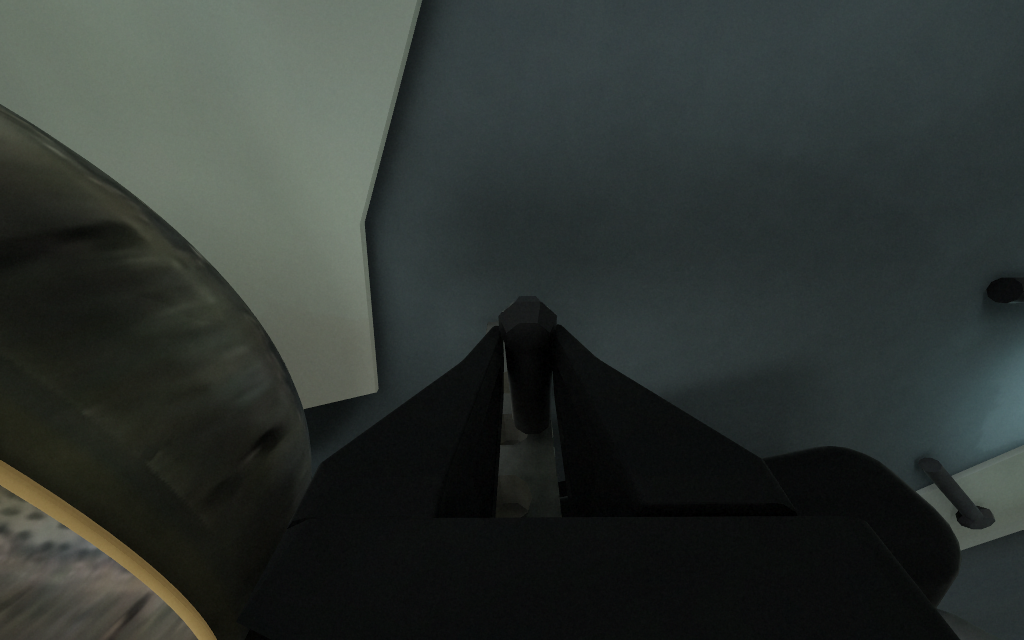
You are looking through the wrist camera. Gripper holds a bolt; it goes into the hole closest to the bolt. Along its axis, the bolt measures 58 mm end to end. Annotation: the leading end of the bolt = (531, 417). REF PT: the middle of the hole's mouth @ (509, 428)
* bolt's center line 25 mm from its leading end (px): (530, 376)
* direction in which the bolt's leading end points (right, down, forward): [0.06, 0.79, 0.61]
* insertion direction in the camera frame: [0.07, 0.87, 0.48]
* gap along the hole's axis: 5.9 mm
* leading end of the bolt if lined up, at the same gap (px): (508, 418)
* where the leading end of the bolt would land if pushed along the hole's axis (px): (532, 428)
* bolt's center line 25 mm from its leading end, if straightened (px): (529, 369)

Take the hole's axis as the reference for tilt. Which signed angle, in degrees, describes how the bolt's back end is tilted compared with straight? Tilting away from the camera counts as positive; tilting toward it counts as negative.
-9°

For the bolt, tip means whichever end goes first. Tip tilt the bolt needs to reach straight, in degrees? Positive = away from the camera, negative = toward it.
-9°

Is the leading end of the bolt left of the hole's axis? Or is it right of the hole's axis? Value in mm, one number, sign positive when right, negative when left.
9.8

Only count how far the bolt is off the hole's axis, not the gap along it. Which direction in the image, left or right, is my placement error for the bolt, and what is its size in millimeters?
Right, 9.8 mm
